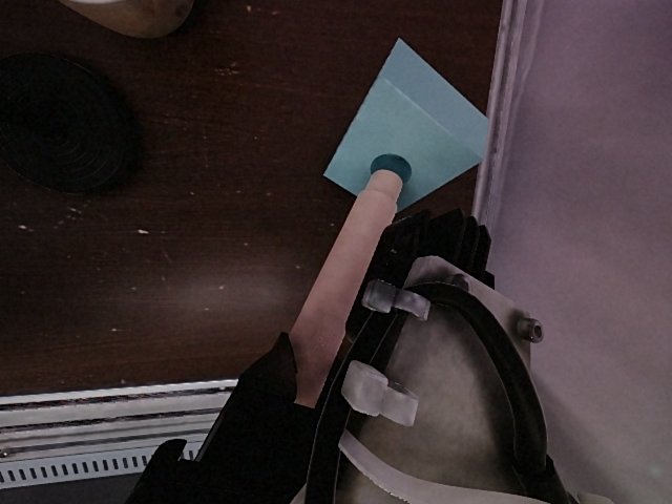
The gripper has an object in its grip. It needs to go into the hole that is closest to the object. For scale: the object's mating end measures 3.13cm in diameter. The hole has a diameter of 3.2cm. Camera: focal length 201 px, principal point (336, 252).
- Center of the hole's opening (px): (390, 171)
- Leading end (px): (387, 179)
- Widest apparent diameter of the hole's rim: 42 px
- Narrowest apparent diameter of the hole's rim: 33 px
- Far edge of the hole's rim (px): (385, 185)
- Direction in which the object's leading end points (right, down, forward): [0.42, -0.89, 0.17]
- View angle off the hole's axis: 44°
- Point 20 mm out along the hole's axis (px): (383, 191)
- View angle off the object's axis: 57°
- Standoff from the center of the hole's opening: 5 mm
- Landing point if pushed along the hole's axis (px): (389, 175)
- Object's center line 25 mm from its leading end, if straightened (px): (378, 204)
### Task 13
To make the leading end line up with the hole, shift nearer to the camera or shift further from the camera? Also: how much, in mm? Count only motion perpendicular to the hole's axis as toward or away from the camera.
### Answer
Nearer, 3 mm
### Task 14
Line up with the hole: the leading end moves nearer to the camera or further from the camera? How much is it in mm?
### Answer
Nearer, 3 mm
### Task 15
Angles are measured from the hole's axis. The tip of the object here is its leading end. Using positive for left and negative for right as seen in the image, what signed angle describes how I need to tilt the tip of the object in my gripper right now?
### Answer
4°
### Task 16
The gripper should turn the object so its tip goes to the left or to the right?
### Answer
So the tip goes to the left.
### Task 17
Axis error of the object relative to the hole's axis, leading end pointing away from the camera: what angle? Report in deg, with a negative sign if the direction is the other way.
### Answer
-11
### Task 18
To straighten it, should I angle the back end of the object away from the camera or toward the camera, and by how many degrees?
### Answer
Toward the camera, 11 degrees
